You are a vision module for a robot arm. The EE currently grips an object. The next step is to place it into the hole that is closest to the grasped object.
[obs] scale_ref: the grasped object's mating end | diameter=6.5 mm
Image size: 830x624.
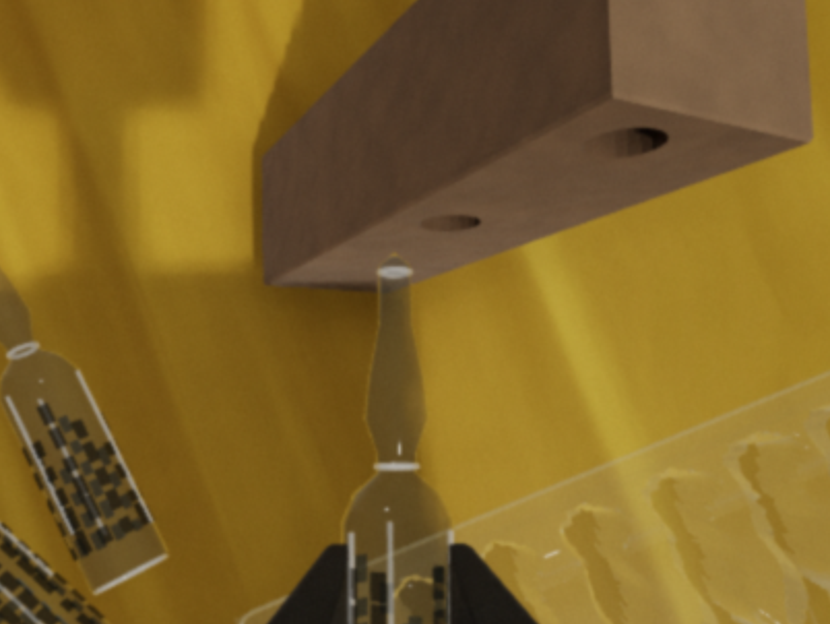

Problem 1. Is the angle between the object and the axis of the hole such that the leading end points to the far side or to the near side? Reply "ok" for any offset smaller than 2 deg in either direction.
ok
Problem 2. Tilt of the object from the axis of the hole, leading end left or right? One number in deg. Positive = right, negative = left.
0.7
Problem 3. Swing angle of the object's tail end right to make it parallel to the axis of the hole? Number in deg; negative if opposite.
0.7
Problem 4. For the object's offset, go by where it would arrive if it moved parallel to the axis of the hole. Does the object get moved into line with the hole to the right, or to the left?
right
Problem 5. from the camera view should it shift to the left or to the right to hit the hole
to the right
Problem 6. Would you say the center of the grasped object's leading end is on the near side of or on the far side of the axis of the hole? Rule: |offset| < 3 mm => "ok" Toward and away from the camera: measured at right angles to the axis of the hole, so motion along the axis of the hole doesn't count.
far side
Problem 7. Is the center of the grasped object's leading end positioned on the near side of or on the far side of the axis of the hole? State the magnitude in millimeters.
far side, 4.6 mm
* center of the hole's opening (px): (449, 223)
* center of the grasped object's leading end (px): (394, 252)
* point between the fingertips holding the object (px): (398, 577)
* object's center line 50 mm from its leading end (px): (398, 590)
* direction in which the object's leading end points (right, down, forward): [-0.01, -1.00, 0.07]
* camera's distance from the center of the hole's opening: 11.4 cm
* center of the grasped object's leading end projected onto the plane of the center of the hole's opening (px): (394, 233)
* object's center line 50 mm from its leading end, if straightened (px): (402, 589)
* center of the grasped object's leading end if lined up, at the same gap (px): (450, 243)
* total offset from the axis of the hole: 9.4 mm
